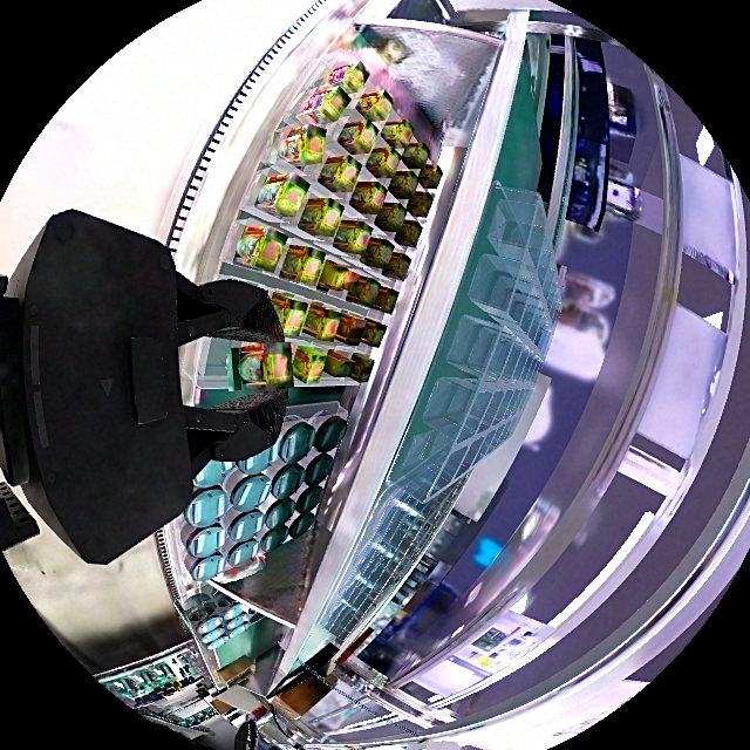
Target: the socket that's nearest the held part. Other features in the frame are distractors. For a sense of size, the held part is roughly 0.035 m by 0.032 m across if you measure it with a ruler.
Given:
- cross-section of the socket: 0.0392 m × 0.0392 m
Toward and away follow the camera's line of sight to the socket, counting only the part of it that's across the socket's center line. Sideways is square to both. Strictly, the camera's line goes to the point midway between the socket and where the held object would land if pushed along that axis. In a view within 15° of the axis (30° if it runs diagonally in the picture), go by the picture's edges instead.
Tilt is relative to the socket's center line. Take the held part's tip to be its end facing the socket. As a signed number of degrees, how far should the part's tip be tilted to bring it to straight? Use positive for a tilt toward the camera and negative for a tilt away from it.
+13°
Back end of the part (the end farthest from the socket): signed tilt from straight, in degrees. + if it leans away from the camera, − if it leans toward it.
-13°
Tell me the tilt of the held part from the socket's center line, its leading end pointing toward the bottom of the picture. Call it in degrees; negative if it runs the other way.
20
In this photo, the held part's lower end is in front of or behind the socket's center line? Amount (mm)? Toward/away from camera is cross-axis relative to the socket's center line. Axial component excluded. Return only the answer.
Behind, 3.2 mm
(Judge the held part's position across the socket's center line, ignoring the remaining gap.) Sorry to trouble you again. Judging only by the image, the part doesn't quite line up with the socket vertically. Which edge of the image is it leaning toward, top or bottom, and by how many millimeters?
Top, 2.2 mm
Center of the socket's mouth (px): (227, 359)
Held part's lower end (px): (242, 368)
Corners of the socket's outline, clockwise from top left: (212, 334), (252, 339), (242, 381), (203, 381)
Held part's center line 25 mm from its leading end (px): (259, 367)
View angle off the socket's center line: 34°
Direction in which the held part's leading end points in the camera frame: [-0.84, 0.02, 0.53]
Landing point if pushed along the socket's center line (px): (231, 359)
